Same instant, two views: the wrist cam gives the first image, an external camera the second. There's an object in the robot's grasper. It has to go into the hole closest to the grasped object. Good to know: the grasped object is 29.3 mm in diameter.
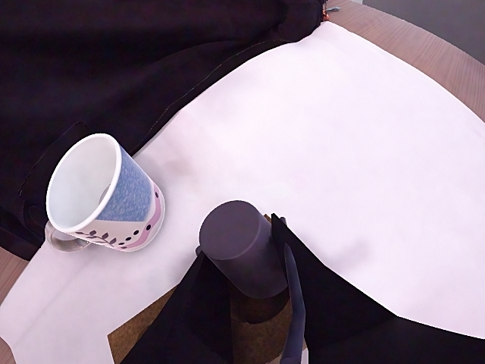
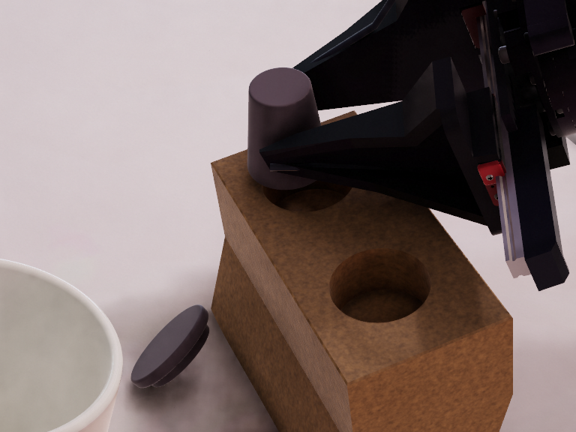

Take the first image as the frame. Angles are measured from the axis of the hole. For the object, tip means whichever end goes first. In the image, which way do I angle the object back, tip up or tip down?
Tip down
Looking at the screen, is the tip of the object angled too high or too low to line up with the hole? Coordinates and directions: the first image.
Too high
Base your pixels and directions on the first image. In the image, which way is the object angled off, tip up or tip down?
Tip up
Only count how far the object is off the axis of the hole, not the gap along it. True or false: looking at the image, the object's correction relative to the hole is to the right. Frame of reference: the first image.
False
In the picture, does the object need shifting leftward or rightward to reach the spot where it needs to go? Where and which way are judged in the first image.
It needs shifting leftward.
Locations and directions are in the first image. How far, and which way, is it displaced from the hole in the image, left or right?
5 mm right
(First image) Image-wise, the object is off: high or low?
High
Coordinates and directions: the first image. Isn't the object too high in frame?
Yes
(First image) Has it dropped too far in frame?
No
